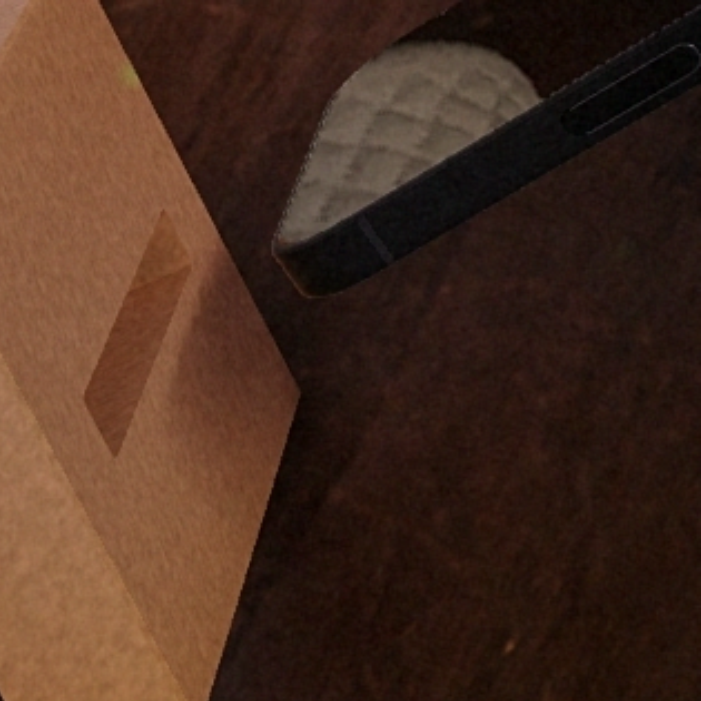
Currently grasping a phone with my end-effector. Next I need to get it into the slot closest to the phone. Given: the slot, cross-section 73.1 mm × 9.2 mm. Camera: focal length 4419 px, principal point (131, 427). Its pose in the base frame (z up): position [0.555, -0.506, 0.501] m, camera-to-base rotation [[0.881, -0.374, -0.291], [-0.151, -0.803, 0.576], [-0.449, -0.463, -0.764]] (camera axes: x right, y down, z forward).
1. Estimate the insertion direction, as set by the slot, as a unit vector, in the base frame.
[-1.00, 0.00, 0.00]

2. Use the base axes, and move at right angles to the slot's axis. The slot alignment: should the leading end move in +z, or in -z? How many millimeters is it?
-z, 4 mm

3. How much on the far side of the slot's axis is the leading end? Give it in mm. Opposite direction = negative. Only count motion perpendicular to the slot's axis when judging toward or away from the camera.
0

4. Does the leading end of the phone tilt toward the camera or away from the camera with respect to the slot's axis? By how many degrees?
away, 6°

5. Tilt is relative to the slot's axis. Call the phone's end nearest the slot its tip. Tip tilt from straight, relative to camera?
6° away from the camera.

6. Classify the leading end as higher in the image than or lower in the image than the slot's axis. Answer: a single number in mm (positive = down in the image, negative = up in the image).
-7

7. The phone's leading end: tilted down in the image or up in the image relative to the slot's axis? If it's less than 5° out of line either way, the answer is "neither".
down

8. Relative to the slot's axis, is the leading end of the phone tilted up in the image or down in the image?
down

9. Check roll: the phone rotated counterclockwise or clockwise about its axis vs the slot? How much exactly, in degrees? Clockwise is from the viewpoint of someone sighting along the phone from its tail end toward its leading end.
counterclockwise, 2°

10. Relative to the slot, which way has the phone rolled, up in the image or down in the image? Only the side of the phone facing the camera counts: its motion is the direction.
down

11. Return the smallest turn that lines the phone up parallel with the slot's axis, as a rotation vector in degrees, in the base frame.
[0, 9, -2]

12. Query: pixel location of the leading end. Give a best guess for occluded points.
(312, 194)

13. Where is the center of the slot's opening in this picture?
(140, 327)

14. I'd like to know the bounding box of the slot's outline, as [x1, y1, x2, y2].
[82, 206, 193, 461]

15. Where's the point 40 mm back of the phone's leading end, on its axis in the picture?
(569, 41)

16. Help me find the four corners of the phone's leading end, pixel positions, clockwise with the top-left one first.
(327, 92), (360, 138), (296, 306), (260, 257)

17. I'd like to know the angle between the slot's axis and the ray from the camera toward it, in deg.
74°

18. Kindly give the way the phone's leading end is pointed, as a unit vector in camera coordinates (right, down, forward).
[-0.80, 0.47, 0.38]

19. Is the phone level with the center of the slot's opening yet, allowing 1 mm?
no

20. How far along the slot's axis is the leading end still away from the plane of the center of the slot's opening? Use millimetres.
29 mm

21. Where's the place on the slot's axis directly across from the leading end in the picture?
(334, 243)

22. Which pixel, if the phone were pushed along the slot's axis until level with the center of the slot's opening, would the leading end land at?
(119, 279)
